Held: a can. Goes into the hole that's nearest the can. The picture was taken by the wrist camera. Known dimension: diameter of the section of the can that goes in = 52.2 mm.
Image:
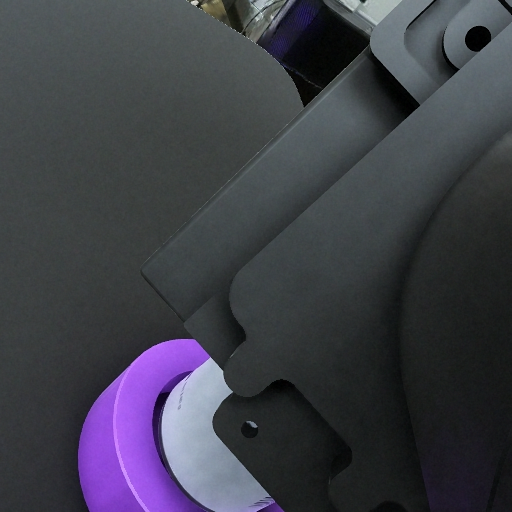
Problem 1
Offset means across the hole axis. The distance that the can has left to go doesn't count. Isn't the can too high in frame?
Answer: No

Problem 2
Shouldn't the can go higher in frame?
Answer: Yes

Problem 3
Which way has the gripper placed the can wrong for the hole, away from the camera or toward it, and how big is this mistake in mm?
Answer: Toward the camera, 3.8 mm.

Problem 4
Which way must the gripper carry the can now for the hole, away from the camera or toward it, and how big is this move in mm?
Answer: Away from the camera, 3.8 mm.
